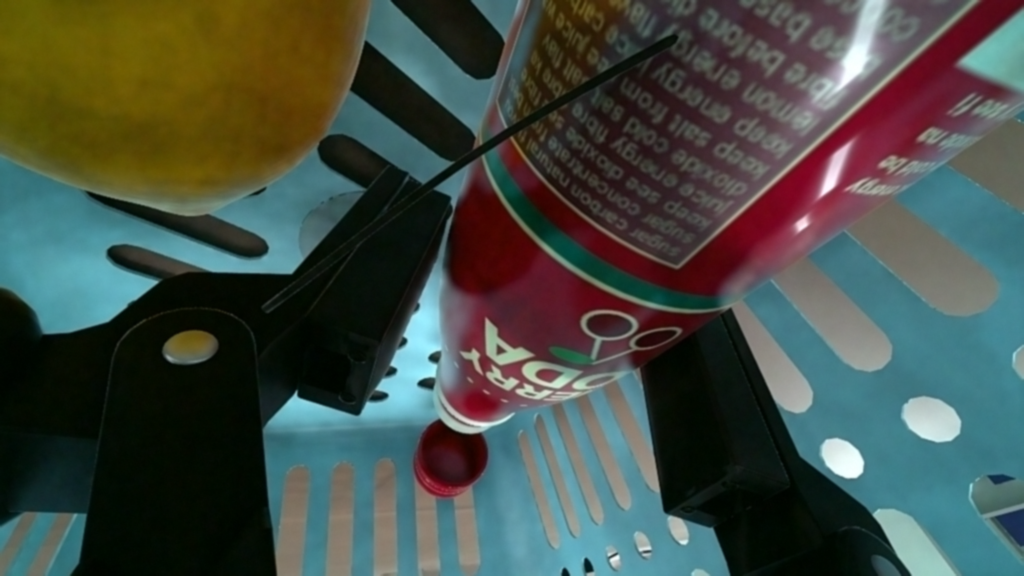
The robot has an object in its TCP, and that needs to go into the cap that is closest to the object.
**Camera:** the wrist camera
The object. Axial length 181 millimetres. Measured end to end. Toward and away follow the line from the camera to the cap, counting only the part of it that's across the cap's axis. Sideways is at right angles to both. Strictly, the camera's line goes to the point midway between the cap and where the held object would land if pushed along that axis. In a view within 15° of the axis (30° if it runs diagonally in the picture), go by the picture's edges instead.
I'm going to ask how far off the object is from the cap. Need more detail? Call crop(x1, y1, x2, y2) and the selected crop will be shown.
crop(270, 110, 710, 550)
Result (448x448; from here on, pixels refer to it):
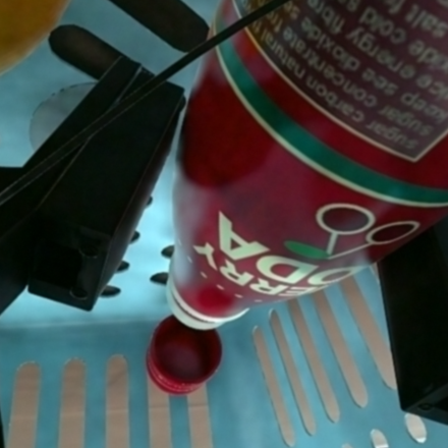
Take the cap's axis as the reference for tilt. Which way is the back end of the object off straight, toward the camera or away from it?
Toward the camera, by 10°.
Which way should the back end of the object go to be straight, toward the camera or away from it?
Away from the camera, by 10°.
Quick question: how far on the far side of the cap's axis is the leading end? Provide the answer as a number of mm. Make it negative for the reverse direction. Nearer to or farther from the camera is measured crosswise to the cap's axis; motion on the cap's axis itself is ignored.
3
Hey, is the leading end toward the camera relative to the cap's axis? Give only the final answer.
no
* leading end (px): [203, 291]
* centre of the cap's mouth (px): [187, 346]
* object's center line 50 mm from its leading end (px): [244, 235]
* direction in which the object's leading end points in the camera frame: [-0.32, 0.53, 0.78]
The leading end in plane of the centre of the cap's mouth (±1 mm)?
no
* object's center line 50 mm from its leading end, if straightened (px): [248, 211]
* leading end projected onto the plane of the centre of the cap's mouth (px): [179, 332]
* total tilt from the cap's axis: 10°
